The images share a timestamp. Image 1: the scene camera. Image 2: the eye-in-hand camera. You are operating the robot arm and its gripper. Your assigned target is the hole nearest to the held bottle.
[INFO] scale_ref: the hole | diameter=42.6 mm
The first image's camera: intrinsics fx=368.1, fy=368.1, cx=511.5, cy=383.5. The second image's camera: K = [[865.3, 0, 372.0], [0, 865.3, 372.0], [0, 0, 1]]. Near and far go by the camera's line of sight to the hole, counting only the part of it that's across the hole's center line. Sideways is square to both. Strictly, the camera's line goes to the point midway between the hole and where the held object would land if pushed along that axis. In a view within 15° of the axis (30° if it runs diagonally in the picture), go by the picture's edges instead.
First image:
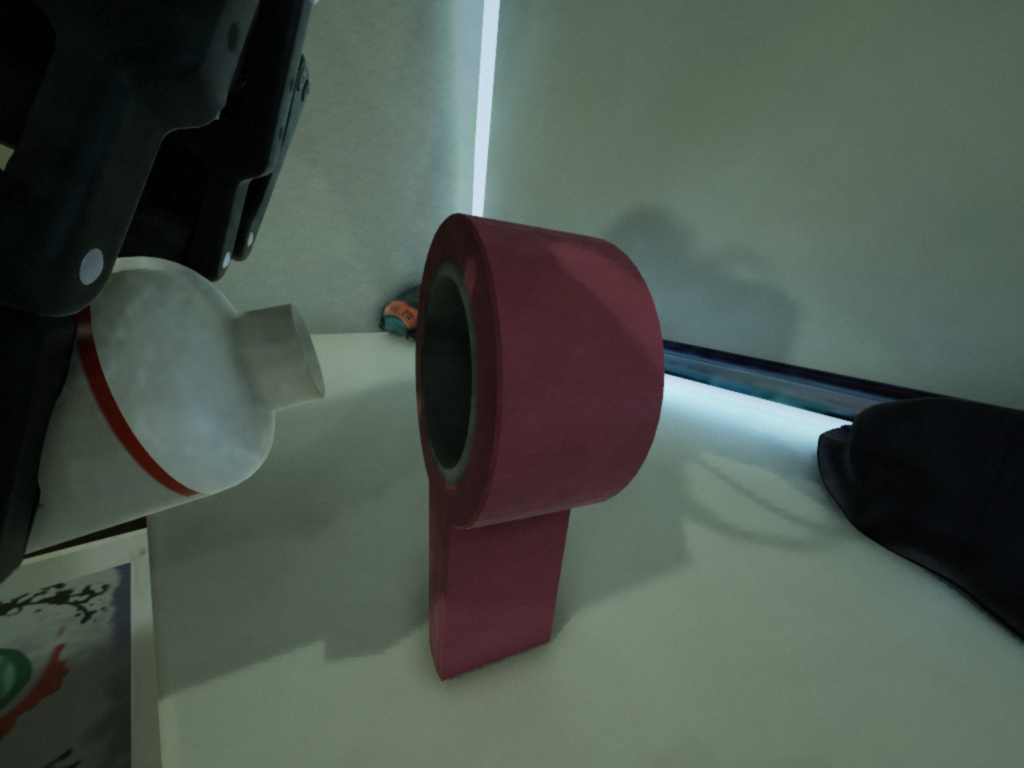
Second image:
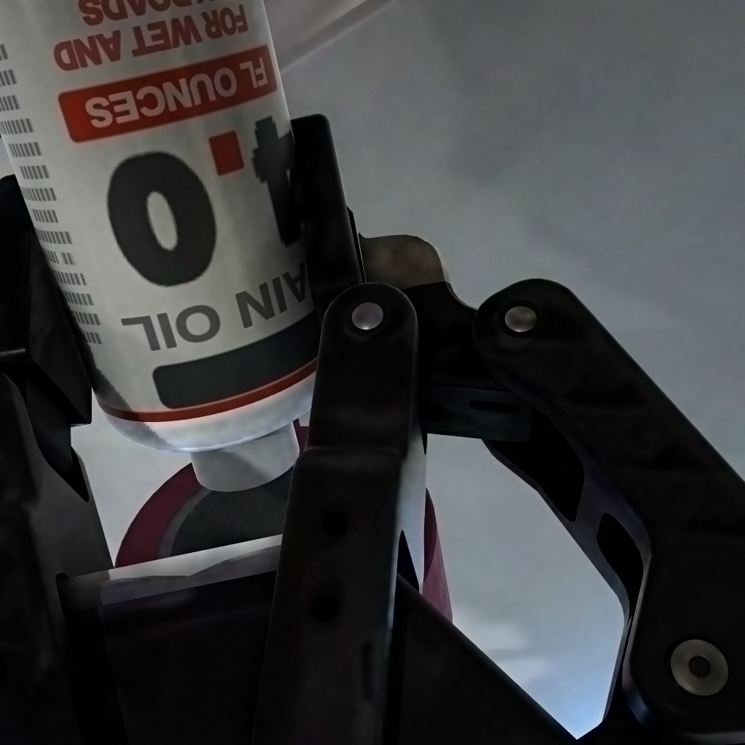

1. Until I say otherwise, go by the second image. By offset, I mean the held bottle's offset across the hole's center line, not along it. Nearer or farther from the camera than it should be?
nearer
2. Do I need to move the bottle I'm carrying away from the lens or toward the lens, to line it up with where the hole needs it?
I need to move it away from the lens.
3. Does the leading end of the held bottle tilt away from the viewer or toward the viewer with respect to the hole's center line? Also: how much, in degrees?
15° toward
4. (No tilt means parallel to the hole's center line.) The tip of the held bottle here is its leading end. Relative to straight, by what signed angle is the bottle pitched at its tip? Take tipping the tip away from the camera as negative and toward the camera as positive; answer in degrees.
+15°
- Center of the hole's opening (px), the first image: (441,373)
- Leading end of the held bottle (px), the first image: (309,351)
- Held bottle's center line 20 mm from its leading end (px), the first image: (188,379)
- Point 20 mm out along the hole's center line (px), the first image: (344,374)
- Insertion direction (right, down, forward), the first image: [0.91, -0.02, 0.42]
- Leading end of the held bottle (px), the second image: (248,463)
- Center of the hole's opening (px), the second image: (272,538)
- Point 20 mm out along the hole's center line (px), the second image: (247,470)
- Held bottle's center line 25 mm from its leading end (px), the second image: (211,336)
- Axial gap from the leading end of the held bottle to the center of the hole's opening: 26 mm
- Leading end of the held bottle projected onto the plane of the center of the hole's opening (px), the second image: (281,553)
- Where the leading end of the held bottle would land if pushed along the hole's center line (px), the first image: (440,353)
